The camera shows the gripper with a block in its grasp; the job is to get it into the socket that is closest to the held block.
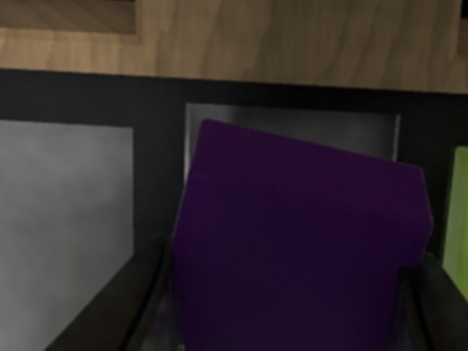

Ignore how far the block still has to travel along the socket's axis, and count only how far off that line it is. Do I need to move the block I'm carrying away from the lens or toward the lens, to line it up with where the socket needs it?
I need to move it away from the lens.
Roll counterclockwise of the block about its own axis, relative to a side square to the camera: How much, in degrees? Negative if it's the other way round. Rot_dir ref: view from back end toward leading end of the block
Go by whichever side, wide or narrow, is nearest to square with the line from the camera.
-12
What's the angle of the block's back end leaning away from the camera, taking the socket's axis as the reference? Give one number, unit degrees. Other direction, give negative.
8
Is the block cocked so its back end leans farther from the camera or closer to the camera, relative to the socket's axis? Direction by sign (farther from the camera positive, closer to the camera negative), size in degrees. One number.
8
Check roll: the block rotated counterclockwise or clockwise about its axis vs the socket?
Clockwise
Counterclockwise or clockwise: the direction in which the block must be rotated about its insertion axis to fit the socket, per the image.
counterclockwise
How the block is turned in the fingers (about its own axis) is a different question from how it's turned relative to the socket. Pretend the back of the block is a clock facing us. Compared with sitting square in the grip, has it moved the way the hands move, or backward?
It has moved the way the hands move, 12°.
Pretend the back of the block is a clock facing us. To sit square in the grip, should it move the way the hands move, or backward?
It should move backward, 12°.
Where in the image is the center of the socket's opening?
[287, 205]
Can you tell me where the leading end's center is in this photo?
[286, 228]
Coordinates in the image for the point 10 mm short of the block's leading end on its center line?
[283, 286]
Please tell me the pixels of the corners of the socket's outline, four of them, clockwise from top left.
[184, 102], [401, 114], [384, 301], [182, 289]
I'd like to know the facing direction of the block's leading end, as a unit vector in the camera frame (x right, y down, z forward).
[0.04, -0.41, 0.91]
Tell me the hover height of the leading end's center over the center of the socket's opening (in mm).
14 mm
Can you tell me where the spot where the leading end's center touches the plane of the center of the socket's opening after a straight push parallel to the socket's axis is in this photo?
[290, 176]
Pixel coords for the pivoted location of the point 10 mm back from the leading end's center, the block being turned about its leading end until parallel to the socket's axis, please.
[283, 275]
